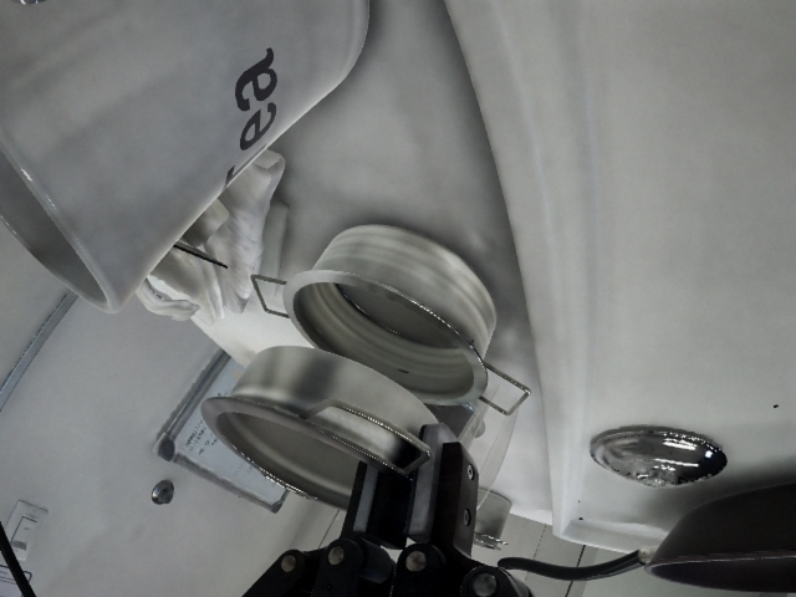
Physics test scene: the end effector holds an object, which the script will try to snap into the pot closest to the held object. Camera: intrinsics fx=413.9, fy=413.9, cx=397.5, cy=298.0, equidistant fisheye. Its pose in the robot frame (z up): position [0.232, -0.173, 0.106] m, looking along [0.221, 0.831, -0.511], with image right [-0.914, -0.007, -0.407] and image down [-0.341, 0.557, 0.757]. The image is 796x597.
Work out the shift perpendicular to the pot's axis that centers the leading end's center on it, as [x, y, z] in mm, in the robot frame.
[-0.6, 1.0, 0.0]
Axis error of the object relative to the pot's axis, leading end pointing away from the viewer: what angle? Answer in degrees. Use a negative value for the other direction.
10
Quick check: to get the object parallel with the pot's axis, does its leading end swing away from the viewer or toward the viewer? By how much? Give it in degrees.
10° toward
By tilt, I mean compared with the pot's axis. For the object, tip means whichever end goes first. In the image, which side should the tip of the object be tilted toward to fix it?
Right
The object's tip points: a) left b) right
a
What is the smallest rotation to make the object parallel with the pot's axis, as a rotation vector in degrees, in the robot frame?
[-9, 5, 0]
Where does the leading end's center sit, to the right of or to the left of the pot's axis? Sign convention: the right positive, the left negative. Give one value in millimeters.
-0.8
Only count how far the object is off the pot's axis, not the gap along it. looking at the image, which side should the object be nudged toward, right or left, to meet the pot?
right
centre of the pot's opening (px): (378, 350)
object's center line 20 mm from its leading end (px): (324, 453)
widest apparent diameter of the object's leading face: 208 px
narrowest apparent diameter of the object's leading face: 85 px
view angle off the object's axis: 67°
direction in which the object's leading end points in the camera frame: [0.32, -0.69, 0.65]
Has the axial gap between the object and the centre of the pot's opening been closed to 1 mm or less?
no
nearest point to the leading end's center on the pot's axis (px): (346, 412)
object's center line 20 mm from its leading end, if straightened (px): (321, 453)
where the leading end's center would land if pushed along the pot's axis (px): (377, 348)
